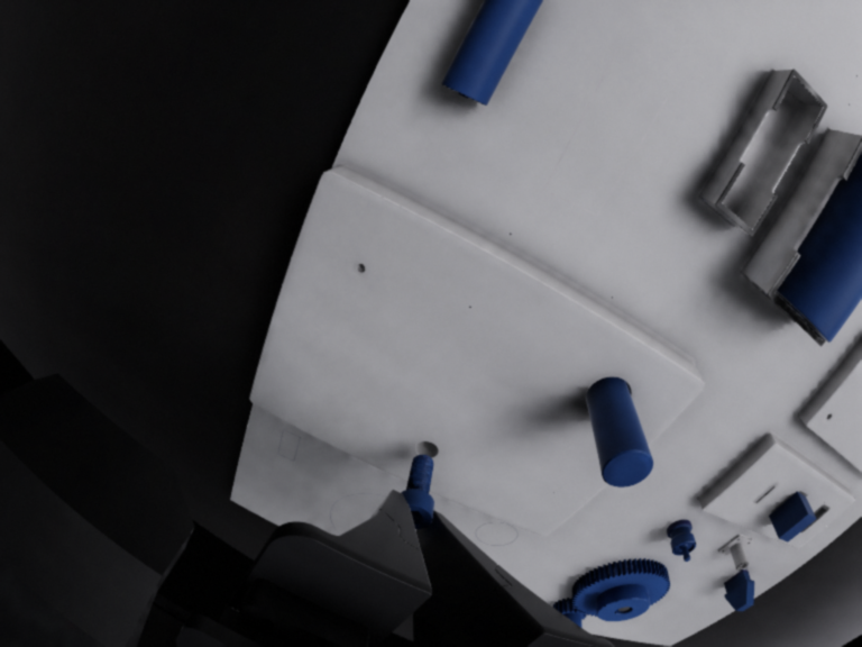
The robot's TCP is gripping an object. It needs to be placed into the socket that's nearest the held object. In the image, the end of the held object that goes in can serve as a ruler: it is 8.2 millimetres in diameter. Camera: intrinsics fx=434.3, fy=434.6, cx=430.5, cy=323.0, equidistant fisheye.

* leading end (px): [423, 462]
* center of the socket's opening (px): [426, 450]
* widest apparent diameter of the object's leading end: 22 px
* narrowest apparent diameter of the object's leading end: 15 px
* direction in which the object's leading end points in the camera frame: [0.11, -0.41, 0.90]
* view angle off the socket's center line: 45°
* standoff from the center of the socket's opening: 9 mm
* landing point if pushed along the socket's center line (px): [427, 445]
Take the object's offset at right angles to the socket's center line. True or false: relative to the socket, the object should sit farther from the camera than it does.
True
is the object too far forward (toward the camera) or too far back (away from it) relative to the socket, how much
too far forward, 2 mm
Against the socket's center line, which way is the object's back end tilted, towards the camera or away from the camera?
towards
